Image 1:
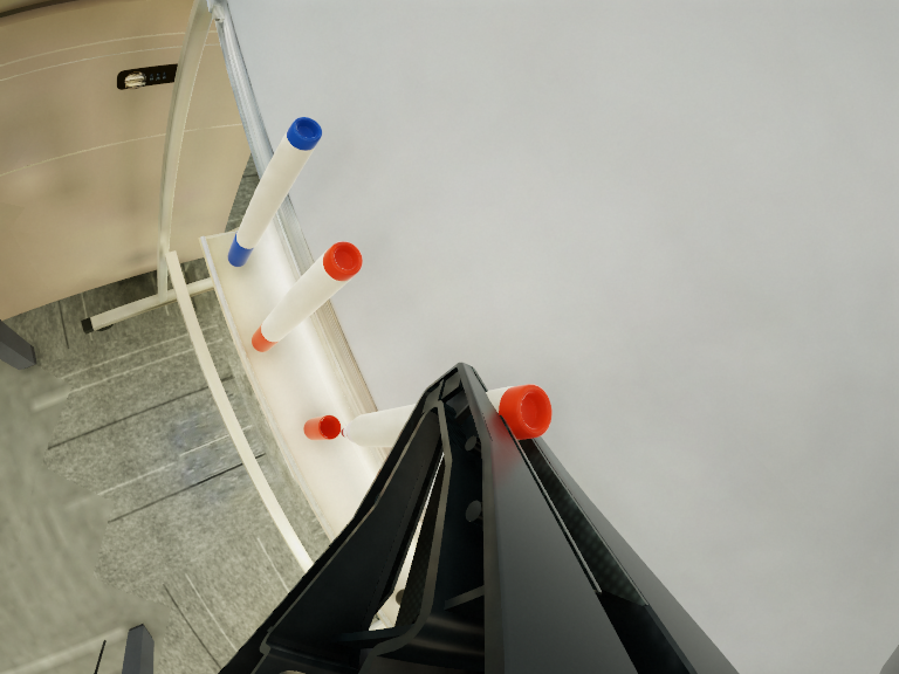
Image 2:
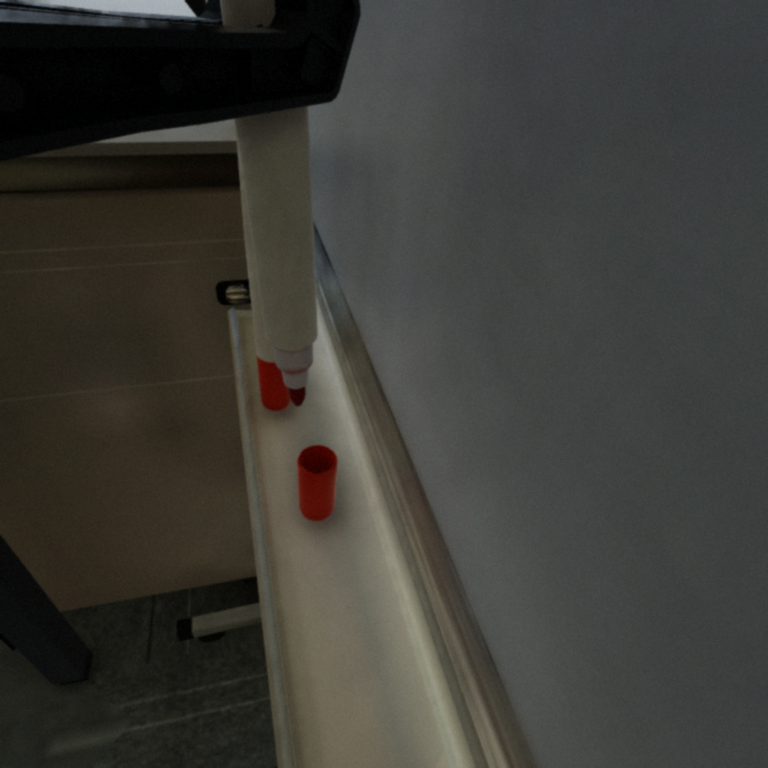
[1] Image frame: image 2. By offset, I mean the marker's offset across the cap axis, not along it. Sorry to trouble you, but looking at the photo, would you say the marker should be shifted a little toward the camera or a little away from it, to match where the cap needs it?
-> away

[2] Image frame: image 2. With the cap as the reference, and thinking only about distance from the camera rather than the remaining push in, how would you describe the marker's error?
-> Closer to the camera than the target

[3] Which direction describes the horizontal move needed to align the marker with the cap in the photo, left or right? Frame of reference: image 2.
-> Right

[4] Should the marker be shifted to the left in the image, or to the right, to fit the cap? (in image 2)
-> It should be shifted to the right.

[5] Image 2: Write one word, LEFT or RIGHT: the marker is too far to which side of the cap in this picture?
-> LEFT
